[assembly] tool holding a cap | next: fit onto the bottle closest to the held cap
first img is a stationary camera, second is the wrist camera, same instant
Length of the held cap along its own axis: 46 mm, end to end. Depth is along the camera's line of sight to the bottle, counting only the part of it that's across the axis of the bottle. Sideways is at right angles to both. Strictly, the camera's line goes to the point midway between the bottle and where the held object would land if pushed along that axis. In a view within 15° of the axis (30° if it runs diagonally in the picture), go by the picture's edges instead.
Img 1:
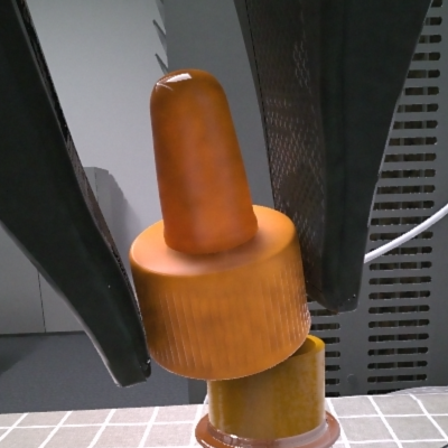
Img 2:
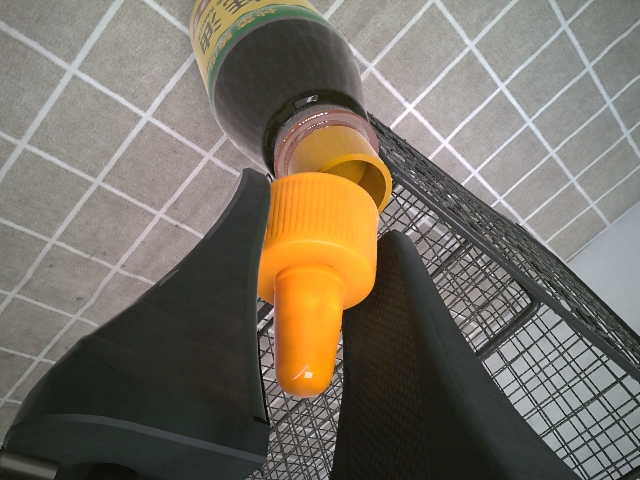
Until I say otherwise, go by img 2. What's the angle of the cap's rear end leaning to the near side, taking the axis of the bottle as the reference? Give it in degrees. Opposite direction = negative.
-3

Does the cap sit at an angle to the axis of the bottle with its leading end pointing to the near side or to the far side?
Near side

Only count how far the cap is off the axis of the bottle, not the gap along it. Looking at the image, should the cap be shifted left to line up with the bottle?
No

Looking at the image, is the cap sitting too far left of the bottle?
Yes

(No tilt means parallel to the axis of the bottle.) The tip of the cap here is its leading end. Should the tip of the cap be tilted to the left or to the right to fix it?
The tip should be tilted to the left.

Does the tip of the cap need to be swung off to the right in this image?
No.
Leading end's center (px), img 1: (228, 328)
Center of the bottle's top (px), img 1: (264, 344)
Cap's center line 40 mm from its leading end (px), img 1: (191, 113)
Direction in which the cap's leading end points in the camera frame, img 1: [0.12, 0.82, 0.56]
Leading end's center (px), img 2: (315, 217)
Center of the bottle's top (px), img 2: (348, 195)
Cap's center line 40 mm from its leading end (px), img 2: (305, 364)
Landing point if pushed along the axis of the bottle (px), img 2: (309, 204)
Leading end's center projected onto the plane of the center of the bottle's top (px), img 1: (229, 356)
